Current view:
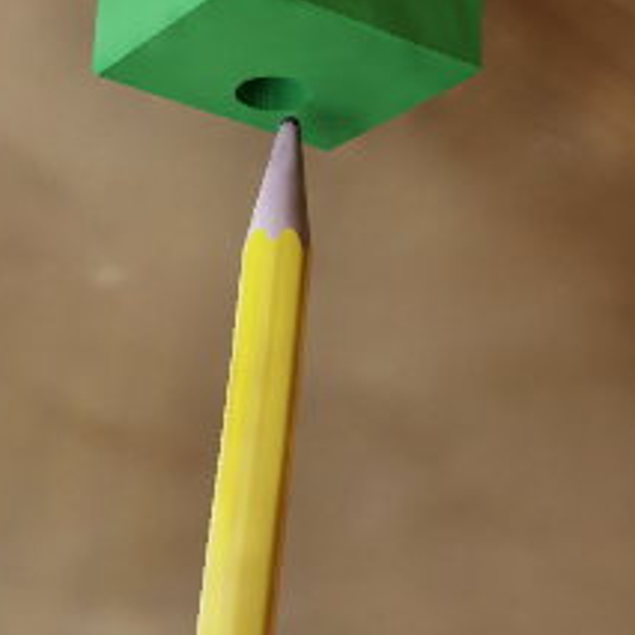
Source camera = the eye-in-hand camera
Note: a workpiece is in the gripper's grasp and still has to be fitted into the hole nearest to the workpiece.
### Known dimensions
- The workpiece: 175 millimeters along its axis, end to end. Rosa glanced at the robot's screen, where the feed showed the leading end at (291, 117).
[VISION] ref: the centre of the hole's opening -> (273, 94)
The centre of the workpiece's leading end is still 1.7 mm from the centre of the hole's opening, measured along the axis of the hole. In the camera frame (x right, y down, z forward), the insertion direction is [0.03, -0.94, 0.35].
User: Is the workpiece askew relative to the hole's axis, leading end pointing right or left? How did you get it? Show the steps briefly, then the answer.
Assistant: Leading end at (291, 117)
50 mm back along its center line: (240, 559)
If it were straight, that would be at (273, 583)
The difference has a component of 33.7 px left
At about 10.49 px/mm, that's 33.7 / 10.49 = 3.2 mm
Its tail end leans asin(3.2 / 50) = 4° that way, so its leading end points right
Final answer: Right
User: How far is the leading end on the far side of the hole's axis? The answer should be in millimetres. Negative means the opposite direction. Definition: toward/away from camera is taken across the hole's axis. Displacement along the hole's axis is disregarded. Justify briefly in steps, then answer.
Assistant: Leading end at (291, 117), hole at (273, 94)
Gap along the axis ≈ 1.7 mm
Pushed straight in, it lands at (291, 102)
Its miss has a component of 8.0 px farther from the camera
Scale that way ≈ 4.04 px/mm
Offset = 8.0 / 4.04 = 2.0 mm
Final answer: 2.0
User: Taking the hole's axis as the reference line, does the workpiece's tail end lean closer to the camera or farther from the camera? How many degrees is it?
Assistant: Closer, 9 deg
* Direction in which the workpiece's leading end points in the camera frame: [0.08, -0.86, 0.50]
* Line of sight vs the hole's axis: 64 deg
